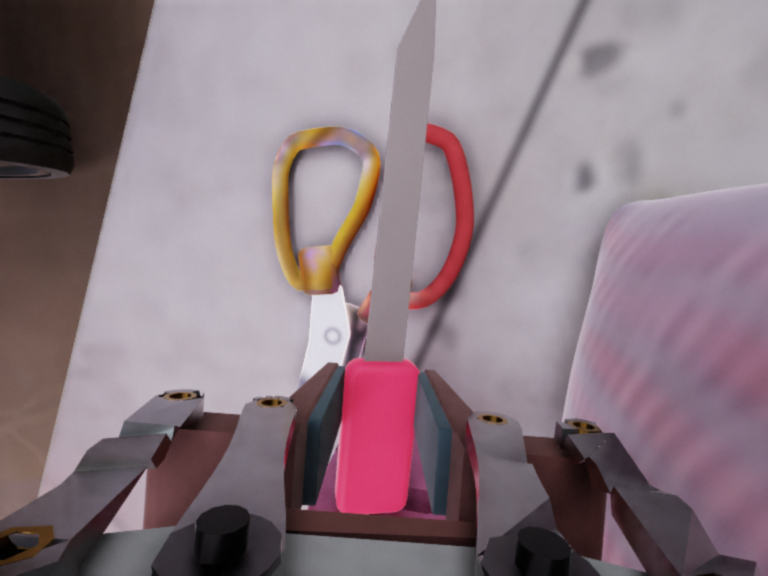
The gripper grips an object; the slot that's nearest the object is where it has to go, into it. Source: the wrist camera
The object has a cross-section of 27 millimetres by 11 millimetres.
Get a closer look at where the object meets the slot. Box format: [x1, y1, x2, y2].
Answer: [160, 186, 550, 576]
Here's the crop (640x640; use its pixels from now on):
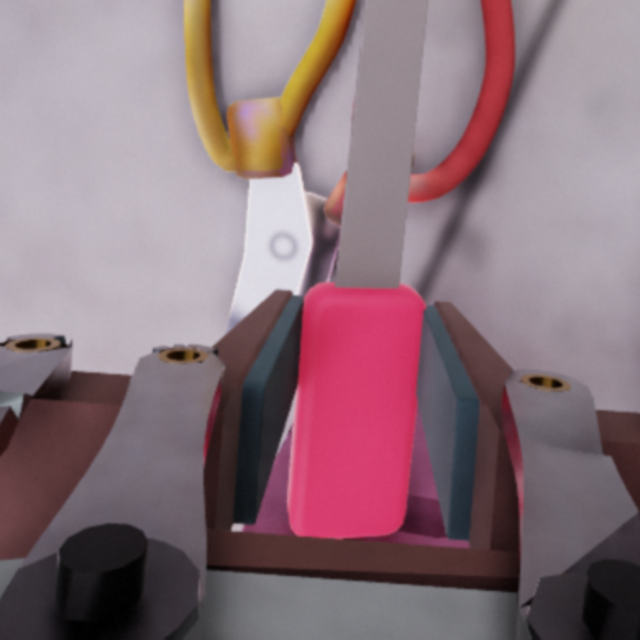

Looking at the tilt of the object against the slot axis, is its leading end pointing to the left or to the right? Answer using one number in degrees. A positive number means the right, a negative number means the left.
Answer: -1

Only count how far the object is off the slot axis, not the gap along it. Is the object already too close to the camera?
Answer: Yes

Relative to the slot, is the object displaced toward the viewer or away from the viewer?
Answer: Toward the viewer

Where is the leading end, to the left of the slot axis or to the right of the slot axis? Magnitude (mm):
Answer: Left, 10.7 mm

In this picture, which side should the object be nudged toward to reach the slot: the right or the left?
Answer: It should be nudged toward the right.

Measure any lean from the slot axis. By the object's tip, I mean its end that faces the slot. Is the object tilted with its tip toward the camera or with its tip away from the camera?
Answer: It's tilted 2° with its tip toward the camera.

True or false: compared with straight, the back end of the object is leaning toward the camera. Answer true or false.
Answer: false

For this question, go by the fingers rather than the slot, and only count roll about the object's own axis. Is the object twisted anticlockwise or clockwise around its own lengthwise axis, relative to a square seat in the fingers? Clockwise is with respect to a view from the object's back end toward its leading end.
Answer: Anticlockwise

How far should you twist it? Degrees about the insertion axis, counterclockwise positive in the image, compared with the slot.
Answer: -21

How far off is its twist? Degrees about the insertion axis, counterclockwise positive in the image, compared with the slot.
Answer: +21
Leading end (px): (344, 526)
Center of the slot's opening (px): (391, 510)
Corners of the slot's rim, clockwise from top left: (337, 482), (451, 502), (450, 540), (326, 518)
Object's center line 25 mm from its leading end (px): (353, 426)
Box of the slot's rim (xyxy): [326, 482, 451, 540]
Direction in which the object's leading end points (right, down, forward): [-0.09, 0.99, 0.14]
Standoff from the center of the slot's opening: 1.1 mm
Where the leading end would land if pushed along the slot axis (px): (344, 530)
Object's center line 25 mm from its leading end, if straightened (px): (352, 428)
